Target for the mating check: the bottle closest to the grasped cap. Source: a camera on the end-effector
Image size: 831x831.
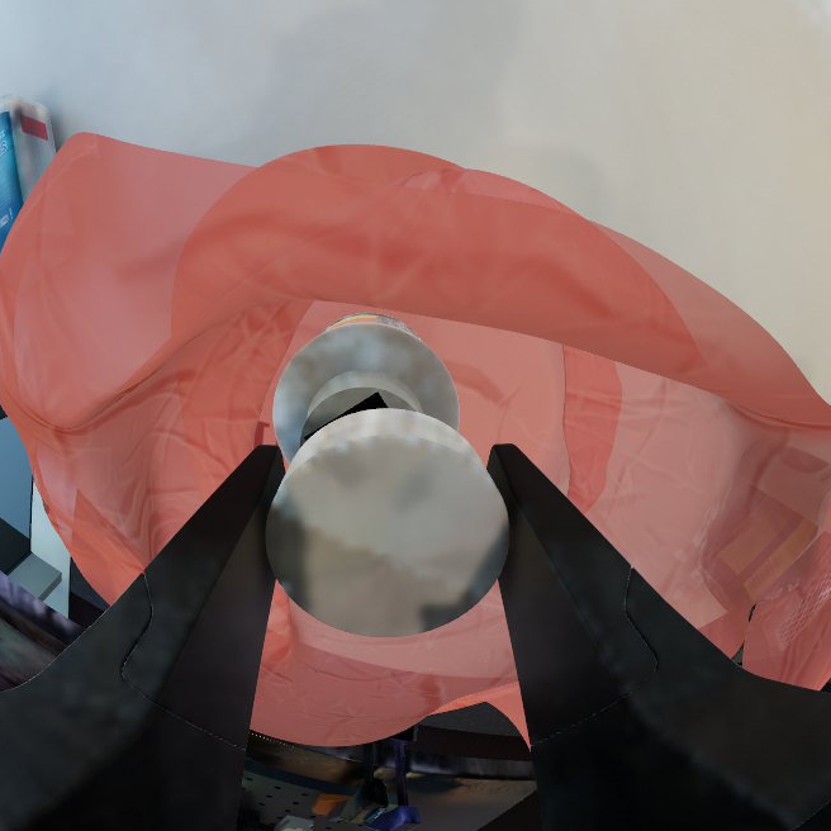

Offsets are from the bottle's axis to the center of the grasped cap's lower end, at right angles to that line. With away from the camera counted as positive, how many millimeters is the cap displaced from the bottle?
2.2 mm
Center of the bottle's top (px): (364, 450)
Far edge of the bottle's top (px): (364, 508)
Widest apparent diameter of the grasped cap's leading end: 208 px
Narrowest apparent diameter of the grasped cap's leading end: 181 px
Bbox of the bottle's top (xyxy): [299, 387, 428, 507]
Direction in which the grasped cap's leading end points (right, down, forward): [-0.02, -0.20, 0.98]
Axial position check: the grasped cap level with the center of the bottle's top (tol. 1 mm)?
No
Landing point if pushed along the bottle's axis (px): (383, 459)
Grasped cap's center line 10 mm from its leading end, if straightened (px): (388, 538)
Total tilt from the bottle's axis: 0 degrees
